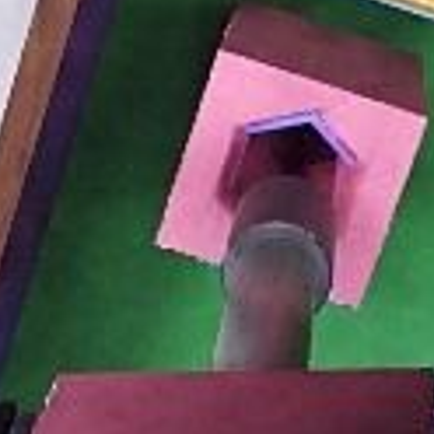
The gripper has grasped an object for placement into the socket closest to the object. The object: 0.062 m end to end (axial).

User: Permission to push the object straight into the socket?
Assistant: Yes. It's lined up and straight, so slide it straight in.
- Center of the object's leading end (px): [285, 222]
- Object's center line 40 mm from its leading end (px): [254, 408]
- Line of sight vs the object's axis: 23°
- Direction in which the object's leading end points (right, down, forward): [0.02, -0.21, 0.98]
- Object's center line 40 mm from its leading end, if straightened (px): [252, 412]
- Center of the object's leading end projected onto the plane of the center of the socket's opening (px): [292, 183]
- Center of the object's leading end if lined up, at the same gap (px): [283, 222]
